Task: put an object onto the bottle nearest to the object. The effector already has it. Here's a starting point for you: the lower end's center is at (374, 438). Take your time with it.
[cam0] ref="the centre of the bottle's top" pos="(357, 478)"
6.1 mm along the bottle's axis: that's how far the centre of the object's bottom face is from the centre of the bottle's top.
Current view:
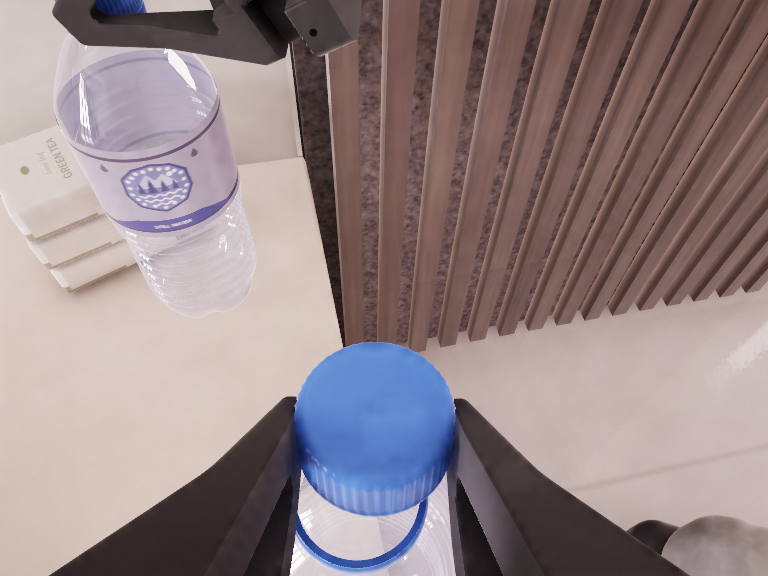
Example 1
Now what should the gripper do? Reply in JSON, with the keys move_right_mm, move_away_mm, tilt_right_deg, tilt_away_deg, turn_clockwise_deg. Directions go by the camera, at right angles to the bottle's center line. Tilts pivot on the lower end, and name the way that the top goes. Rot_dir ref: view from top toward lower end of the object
{"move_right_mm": -3.4, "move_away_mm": -5.8, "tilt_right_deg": 0, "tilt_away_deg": -4, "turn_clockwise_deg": 0}
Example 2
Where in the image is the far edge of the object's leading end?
(373, 370)
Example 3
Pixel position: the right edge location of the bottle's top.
(423, 477)
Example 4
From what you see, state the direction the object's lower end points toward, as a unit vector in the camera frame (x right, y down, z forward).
[-0.02, 0.61, 0.79]
